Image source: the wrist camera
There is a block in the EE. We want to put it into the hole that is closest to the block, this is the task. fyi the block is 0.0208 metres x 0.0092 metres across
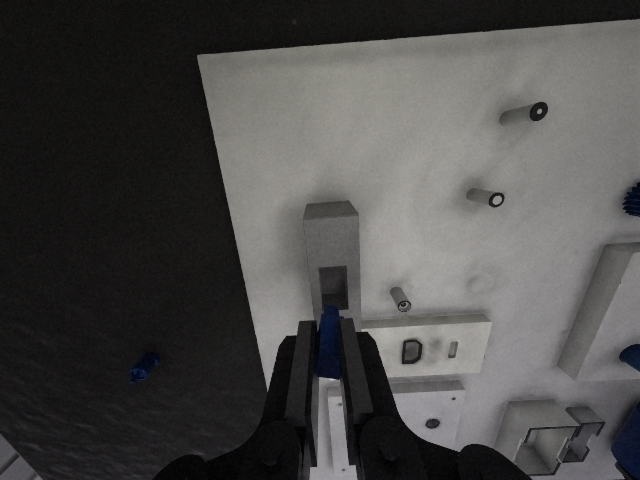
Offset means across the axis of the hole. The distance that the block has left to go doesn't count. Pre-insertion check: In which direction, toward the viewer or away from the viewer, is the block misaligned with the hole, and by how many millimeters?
Away from the viewer, 9 mm

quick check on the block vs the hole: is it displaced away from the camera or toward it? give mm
away from the camera, 9 mm

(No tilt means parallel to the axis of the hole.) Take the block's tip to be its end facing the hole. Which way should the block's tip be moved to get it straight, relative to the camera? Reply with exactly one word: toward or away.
toward

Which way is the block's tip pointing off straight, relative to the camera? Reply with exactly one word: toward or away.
away

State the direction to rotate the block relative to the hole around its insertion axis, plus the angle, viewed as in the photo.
counterclockwise, 13.3°

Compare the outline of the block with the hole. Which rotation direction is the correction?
Counterclockwise

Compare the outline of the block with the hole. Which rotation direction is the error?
Clockwise

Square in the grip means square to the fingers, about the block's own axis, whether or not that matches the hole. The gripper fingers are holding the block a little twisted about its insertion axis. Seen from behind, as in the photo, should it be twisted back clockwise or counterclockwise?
Counterclockwise

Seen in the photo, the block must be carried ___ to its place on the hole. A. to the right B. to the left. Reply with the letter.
A

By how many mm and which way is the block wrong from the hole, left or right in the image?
4 mm left

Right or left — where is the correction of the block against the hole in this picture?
Right
